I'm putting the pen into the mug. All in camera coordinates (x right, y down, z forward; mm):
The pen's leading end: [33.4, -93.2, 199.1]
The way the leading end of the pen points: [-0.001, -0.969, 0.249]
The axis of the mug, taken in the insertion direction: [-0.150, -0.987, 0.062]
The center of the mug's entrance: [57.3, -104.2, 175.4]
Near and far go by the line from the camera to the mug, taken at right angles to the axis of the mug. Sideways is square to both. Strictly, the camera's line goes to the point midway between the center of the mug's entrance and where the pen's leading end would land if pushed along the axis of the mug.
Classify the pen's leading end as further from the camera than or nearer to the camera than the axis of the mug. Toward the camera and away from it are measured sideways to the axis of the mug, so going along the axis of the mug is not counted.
Further
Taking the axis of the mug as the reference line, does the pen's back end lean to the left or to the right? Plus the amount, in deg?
4.5° left
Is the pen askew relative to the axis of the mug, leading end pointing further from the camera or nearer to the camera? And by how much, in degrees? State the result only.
13.0° further
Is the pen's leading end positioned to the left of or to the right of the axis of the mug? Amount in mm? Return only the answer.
31.5 mm left
